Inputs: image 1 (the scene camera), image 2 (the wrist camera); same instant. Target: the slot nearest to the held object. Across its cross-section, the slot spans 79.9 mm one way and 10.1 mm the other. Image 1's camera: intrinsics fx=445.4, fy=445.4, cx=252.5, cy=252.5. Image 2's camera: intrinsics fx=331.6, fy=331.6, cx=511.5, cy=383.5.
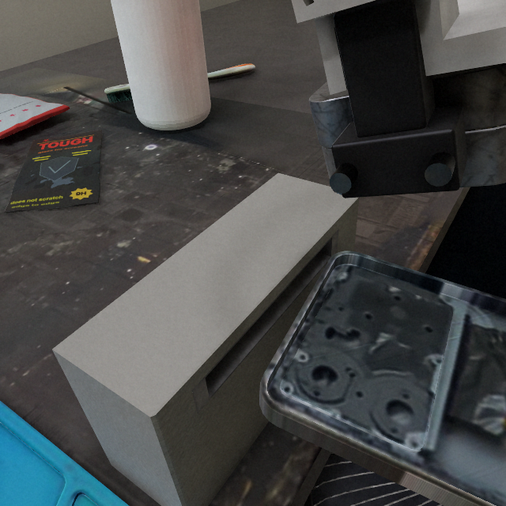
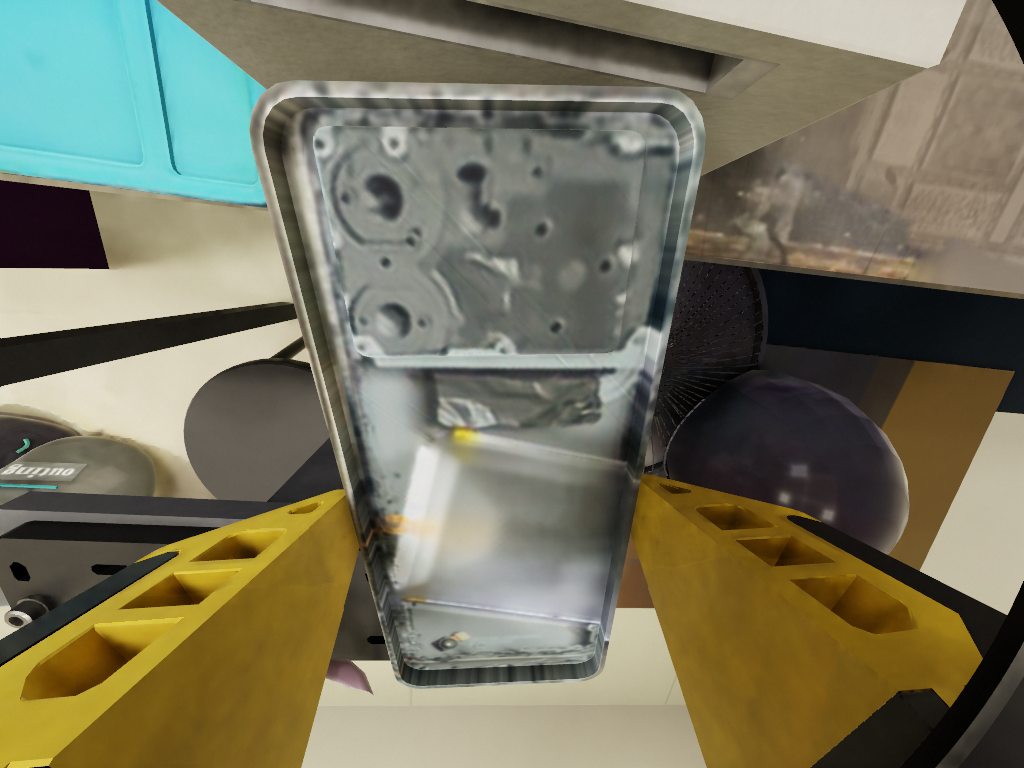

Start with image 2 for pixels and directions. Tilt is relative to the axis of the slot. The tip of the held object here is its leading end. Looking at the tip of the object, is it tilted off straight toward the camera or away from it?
Toward

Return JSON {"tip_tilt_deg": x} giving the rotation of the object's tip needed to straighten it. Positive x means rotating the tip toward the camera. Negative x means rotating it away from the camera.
{"tip_tilt_deg": -5.0}
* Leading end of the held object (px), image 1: [299, 315]
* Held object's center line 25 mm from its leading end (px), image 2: [489, 251]

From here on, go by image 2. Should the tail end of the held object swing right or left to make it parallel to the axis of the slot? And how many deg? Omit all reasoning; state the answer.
8.2° left
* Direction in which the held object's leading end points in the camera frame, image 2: [0.00, -0.91, -0.41]
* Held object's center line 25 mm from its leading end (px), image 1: [371, 342]
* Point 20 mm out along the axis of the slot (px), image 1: [330, 328]
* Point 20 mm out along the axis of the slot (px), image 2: [479, 171]
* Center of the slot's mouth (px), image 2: [492, 29]
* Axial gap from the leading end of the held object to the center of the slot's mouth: 8 mm
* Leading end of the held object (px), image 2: [485, 91]

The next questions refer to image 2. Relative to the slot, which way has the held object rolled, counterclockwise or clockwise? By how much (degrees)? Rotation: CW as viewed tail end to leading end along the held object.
0.4° clockwise
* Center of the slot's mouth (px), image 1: [279, 306]
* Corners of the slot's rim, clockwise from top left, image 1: [332, 237], [331, 256], [209, 398], [205, 377]
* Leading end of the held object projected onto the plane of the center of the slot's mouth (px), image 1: [279, 306]
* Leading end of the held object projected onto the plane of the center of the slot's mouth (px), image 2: [490, 28]

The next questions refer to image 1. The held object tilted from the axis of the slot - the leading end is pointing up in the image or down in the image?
Down
